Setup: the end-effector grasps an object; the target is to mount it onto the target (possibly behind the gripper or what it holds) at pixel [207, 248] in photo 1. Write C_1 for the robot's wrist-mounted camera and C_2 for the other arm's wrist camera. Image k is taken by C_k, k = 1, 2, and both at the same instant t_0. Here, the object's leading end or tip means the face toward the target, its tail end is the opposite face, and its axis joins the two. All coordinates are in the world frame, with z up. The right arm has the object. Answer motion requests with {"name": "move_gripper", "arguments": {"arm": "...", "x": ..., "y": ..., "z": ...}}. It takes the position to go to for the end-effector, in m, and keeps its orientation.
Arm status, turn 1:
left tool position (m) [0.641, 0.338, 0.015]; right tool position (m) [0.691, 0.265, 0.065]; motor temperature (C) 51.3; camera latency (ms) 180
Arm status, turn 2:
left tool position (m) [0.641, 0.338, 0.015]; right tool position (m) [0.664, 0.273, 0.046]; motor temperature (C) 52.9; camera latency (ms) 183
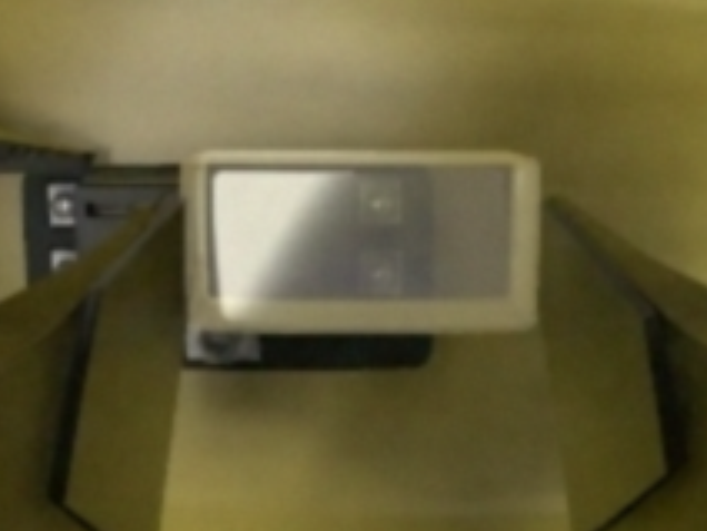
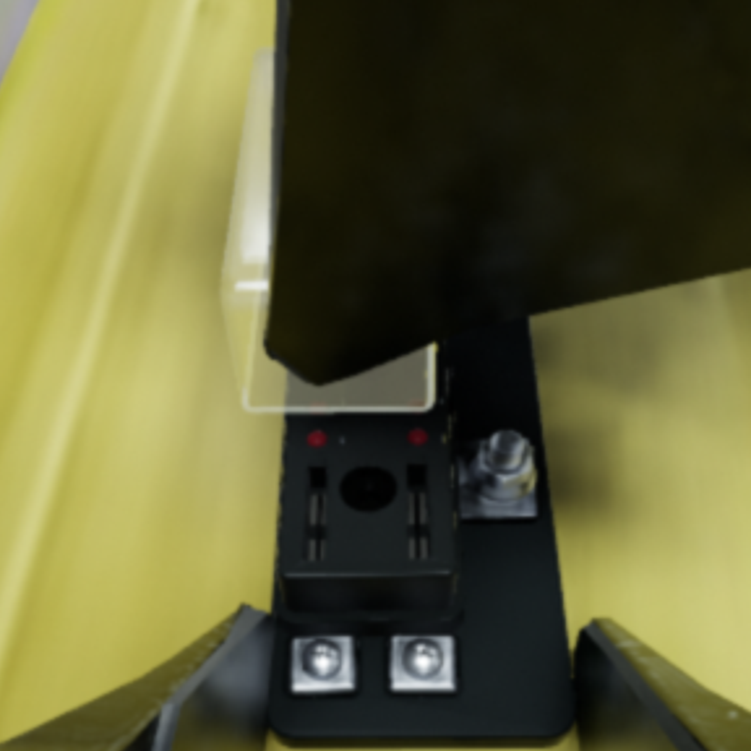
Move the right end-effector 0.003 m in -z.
{"name": "move_gripper", "arguments": {"arm": "right", "x": 0.664, "y": 0.273, "z": 0.043}}

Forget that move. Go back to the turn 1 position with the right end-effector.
{"name": "move_gripper", "arguments": {"arm": "right", "x": 0.691, "y": 0.265, "z": 0.065}}
